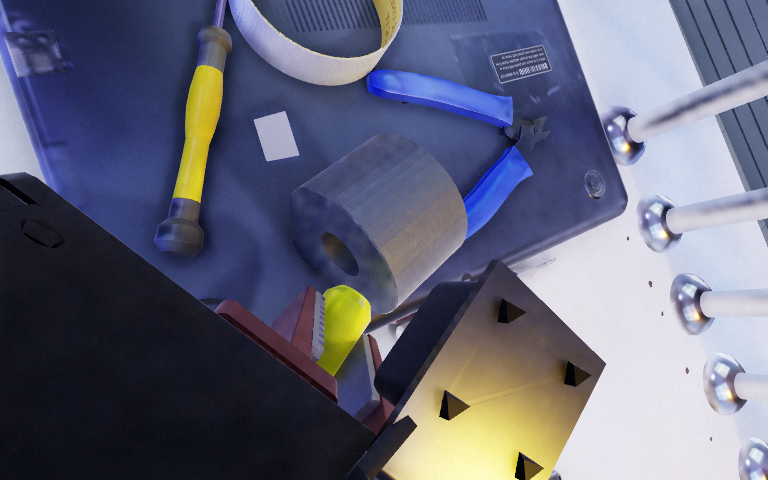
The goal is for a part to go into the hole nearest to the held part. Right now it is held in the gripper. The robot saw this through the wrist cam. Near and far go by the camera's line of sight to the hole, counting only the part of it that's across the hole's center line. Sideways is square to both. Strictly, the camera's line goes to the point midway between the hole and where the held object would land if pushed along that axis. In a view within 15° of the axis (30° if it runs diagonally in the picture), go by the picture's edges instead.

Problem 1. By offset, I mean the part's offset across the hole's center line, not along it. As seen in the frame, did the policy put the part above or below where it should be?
Below
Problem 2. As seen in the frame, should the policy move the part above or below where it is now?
Above
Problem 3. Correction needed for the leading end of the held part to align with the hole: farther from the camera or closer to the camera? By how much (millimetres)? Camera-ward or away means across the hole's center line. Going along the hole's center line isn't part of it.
Farther, 10 mm
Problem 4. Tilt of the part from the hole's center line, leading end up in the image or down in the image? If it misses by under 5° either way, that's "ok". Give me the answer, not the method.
Up
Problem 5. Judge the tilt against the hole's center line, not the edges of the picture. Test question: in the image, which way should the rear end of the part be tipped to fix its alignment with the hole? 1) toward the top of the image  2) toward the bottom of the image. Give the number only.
1
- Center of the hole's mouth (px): [339, 254]
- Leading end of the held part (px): [354, 296]
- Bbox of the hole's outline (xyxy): [321, 232, 358, 276]
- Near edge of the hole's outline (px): [347, 246]
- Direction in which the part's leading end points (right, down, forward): [0.52, -0.74, 0.41]
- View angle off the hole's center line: 68°
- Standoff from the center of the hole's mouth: 10 mm
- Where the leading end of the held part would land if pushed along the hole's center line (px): [373, 279]
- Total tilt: 13°
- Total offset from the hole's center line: 18 mm
